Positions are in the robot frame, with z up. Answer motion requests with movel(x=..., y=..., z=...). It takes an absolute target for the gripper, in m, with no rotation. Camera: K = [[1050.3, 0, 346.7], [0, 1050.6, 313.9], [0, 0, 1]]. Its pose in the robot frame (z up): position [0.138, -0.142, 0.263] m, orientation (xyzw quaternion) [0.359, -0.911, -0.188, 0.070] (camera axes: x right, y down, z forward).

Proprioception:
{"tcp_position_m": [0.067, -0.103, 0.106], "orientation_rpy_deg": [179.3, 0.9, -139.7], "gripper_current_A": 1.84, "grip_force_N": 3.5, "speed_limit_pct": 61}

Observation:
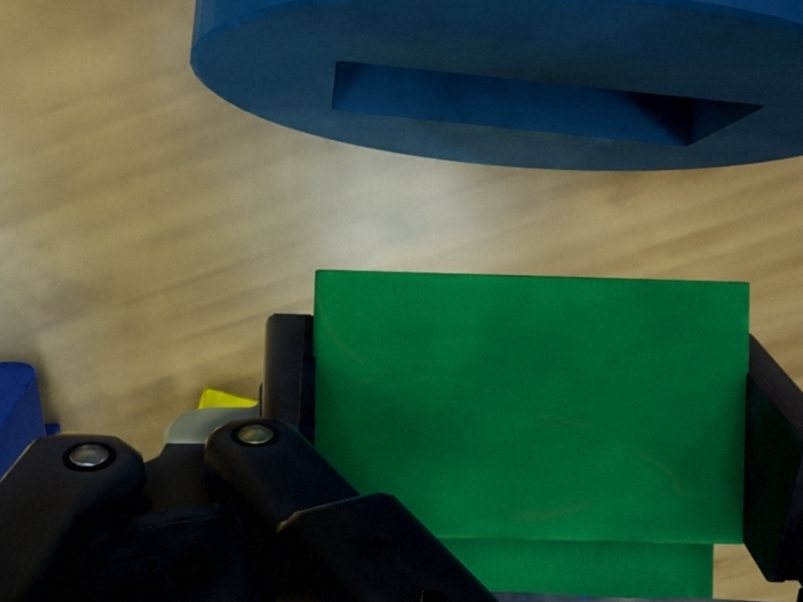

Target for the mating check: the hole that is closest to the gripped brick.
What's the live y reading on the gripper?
-0.103

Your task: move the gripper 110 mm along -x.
movel(x=-0.043, y=-0.103, z=0.106)

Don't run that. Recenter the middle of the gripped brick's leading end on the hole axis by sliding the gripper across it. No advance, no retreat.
movel(x=0.064, y=-0.101, z=0.098)
